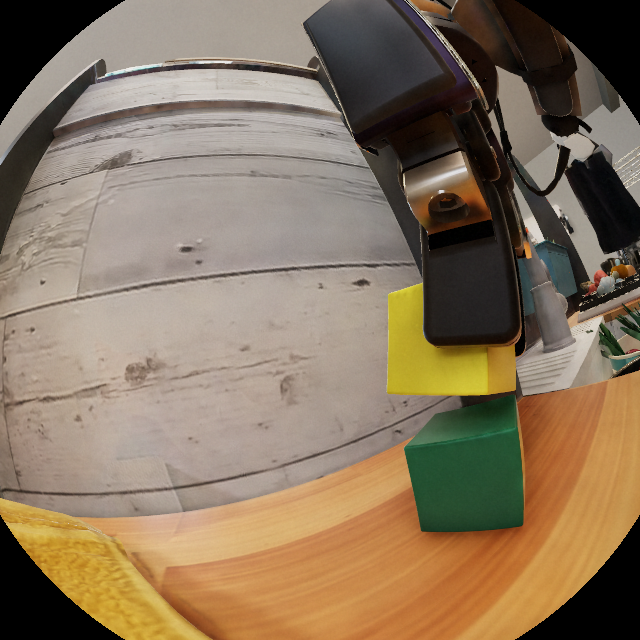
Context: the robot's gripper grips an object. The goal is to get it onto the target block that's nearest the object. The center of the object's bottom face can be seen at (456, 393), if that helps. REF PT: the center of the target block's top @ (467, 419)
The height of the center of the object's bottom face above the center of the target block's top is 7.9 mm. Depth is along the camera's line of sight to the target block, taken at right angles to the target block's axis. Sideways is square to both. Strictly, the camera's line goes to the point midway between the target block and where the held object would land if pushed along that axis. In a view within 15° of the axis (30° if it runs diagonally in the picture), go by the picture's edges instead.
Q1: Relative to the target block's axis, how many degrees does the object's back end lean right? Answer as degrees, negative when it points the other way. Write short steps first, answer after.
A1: Leading end at (456, 393)
10 mm back along its center line: (456, 358)
If it were straight, that would be at (447, 360)
The difference has a component of 9.1 px right
At about 3.44 px/mm, that's 9.1 / 3.44 = 2.6 mm
Its back end leans asin(2.6 / 10) = 15° that way, so its leading end points left
So: 15
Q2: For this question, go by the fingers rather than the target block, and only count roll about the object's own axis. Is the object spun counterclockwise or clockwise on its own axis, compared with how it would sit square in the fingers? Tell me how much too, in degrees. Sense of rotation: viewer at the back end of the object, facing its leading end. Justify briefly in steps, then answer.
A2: Across its leading end, its midline runs from (415, 393) to (504, 392)
Square in the fingers, that would run from (411, 393) to (506, 392)
So it's rolled about 9° clockwise
So: 9° clockwise
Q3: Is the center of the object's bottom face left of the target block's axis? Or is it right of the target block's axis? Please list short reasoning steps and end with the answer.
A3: Leading end at (456, 393), target block at (467, 419)
Gap along the axis ≈ 7.9 mm
Pushed straight on, it lands at (462, 419)
Its miss has a component of 4.7 px left
Scale that way ≈ 3.45 px/mm
Offset = 4.7 / 3.45 = 1.4 mm
So: Left
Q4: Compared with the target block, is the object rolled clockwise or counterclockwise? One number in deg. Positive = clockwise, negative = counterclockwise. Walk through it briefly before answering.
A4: Across its leading end, its midline runs from (415, 393) to (504, 392)
Matched to the target block, that would run from (410, 393) to (506, 391)
So it's rolled about 13° clockwise
So: 13
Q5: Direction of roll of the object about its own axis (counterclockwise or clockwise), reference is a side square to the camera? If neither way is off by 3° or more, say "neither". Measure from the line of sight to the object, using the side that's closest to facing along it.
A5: Clockwise
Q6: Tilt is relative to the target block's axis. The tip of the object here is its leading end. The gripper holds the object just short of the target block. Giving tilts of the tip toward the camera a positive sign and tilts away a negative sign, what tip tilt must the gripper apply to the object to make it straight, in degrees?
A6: -10°
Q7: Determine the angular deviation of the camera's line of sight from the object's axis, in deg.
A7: 89
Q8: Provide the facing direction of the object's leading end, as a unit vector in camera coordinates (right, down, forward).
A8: [-0.06, 0.97, -0.25]
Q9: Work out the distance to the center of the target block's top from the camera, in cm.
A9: 7.8 cm
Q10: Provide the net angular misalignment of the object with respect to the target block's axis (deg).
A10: 18
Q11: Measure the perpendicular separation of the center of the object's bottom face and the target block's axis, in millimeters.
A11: 1.7
